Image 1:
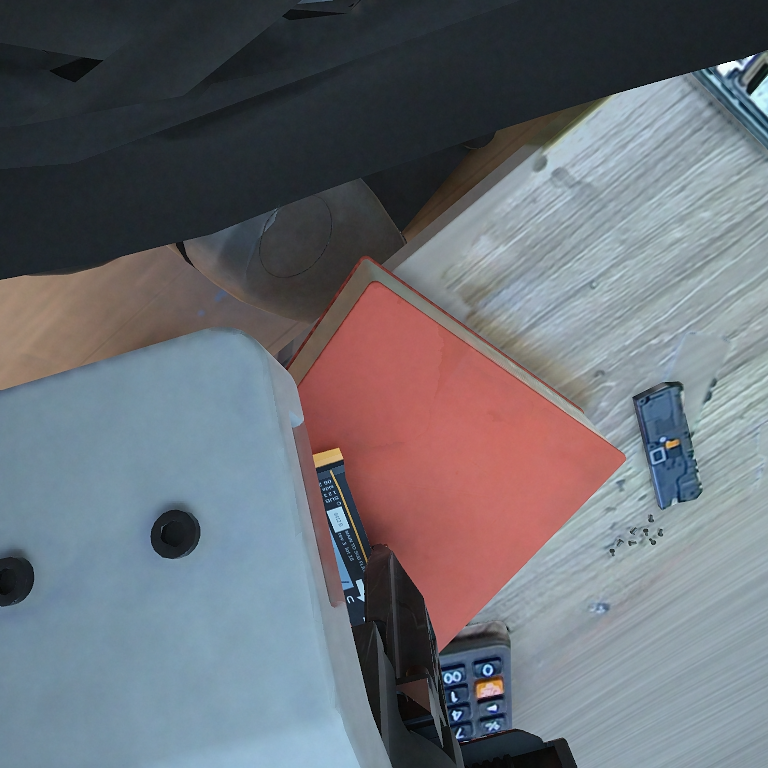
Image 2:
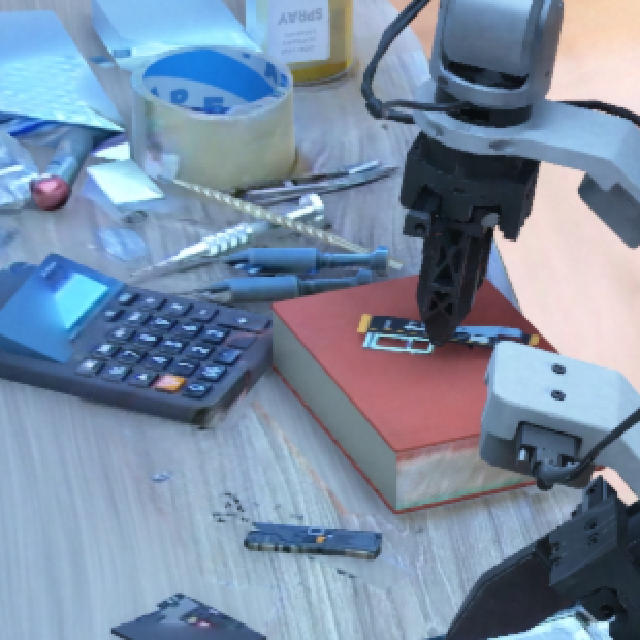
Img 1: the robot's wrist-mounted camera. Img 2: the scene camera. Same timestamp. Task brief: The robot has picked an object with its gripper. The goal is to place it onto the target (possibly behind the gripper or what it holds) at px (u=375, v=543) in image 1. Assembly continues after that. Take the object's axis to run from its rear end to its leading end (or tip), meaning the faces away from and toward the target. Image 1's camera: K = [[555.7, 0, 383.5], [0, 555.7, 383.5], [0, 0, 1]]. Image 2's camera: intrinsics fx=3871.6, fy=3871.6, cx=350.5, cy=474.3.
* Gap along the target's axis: 4 mm
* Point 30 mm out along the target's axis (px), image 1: (384,606)
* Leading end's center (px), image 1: (348,553)
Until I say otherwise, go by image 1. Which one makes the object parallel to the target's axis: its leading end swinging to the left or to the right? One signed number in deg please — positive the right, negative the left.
-1
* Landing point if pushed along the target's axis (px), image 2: (446,344)
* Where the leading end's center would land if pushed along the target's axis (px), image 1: (348,545)
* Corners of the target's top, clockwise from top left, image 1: (373,278), (633,455), (376,719), (126,628)
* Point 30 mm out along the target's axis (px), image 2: (437,300)
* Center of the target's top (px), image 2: (436,352)
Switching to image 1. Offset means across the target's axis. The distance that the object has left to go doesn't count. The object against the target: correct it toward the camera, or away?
away
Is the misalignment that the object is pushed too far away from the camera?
No
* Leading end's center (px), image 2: (446,336)
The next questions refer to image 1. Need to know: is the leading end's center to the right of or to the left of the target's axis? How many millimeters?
Left, 10 mm
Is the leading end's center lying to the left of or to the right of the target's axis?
Left
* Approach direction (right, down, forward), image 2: [0.00, 0.85, 0.52]
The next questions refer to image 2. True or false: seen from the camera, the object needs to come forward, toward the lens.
True
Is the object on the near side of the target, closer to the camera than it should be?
No
